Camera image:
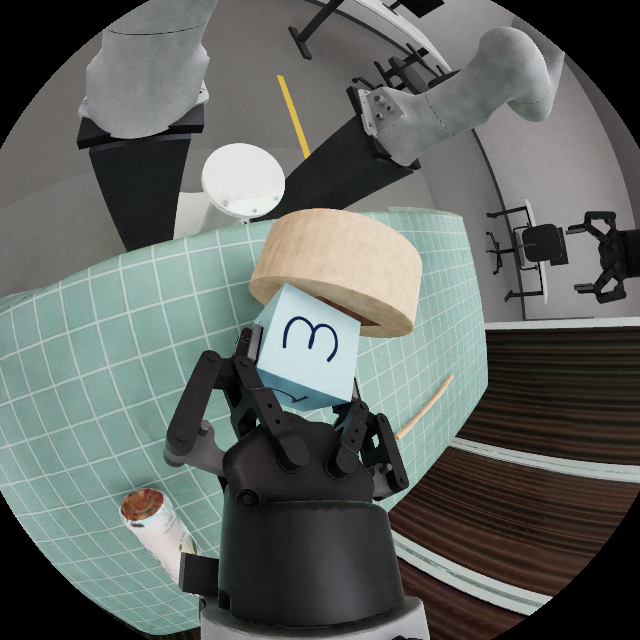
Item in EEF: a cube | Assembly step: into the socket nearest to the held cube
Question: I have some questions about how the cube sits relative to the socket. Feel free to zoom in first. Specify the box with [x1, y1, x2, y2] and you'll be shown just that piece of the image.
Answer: [190, 250, 460, 520]
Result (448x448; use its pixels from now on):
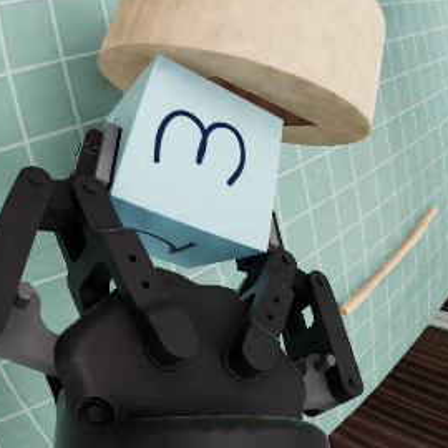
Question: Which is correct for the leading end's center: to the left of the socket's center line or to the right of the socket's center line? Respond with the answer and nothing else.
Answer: Left
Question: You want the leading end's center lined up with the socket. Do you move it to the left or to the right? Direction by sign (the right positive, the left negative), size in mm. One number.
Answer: 20.1
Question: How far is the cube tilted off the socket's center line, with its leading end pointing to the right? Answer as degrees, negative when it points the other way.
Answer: -2
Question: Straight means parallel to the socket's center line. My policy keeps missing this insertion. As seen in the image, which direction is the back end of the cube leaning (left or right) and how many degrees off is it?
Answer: Right, 2 degrees
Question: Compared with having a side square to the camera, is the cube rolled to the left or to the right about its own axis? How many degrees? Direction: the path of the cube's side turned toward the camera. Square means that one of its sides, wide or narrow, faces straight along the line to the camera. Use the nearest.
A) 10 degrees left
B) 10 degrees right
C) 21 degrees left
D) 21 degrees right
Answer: D
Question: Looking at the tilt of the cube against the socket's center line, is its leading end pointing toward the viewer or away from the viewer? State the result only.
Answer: Away
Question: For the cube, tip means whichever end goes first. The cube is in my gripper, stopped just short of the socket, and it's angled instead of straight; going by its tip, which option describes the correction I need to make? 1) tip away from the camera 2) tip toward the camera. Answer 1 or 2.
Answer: 2
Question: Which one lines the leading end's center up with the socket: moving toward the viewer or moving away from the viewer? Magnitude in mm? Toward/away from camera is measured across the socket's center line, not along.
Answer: Unclear from this view: probably between 5.0 mm away and 22.0 mm away. A closer look or another angle would help.
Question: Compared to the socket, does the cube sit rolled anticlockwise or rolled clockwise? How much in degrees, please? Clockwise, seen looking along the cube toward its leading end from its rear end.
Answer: Anticlockwise, 8 degrees
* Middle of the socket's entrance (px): (230, 107)
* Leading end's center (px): (188, 118)
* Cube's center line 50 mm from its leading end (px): (165, 208)
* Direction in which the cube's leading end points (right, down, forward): [0.18, -0.82, 0.55]
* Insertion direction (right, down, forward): [0.26, -0.94, 0.21]
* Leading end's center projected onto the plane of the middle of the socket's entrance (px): (196, 90)
